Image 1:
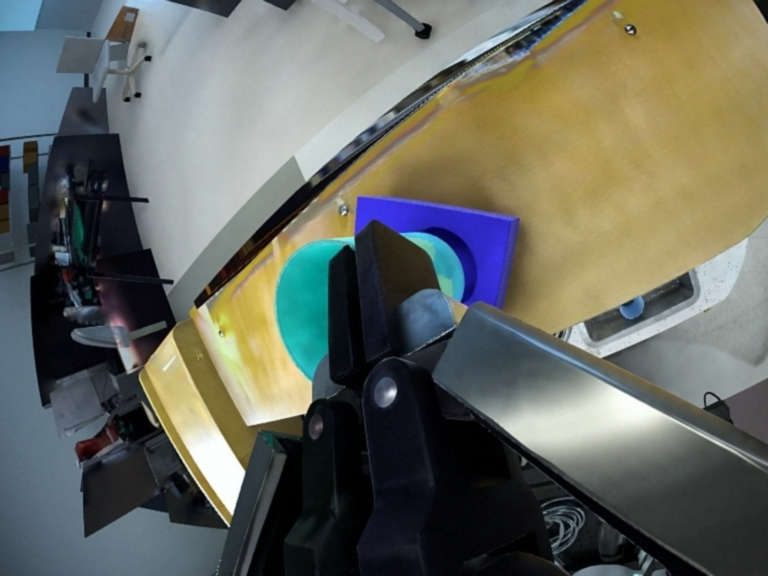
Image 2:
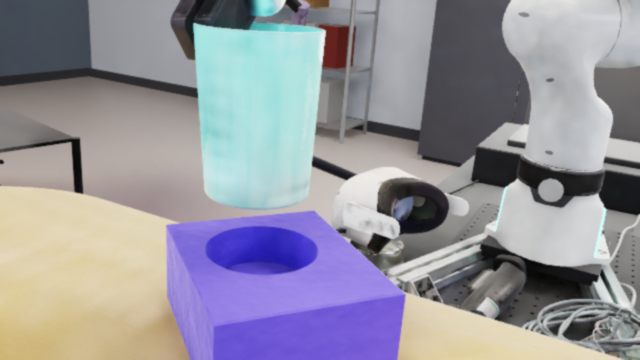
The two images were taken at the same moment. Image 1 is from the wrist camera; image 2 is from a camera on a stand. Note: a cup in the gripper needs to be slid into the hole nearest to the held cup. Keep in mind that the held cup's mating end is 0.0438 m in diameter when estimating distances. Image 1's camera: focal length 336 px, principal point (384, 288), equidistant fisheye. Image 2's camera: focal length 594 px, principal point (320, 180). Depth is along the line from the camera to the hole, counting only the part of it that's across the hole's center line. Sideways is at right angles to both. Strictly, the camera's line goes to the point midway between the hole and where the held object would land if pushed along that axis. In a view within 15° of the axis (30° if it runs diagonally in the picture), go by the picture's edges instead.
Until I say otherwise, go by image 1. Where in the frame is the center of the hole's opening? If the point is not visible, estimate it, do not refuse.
(432, 272)
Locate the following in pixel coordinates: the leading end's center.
(420, 279)
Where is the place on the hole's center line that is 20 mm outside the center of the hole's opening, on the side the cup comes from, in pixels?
(417, 280)
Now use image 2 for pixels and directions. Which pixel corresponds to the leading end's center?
(257, 191)
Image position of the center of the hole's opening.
(262, 248)
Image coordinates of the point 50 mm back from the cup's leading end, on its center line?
(261, 67)
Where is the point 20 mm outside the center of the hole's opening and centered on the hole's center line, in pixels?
(264, 203)
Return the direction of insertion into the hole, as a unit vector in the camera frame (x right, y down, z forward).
[-0.07, 0.95, 0.31]
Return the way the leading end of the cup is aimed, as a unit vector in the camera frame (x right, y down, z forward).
[-0.07, 0.95, 0.32]
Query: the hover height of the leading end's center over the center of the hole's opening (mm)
24 mm
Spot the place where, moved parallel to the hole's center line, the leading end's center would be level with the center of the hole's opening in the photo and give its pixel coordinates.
(254, 245)
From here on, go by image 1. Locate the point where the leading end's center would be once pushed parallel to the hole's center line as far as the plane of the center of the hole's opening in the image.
(438, 269)
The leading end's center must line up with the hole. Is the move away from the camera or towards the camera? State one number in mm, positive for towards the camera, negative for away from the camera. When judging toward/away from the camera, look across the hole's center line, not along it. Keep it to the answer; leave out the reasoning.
-4
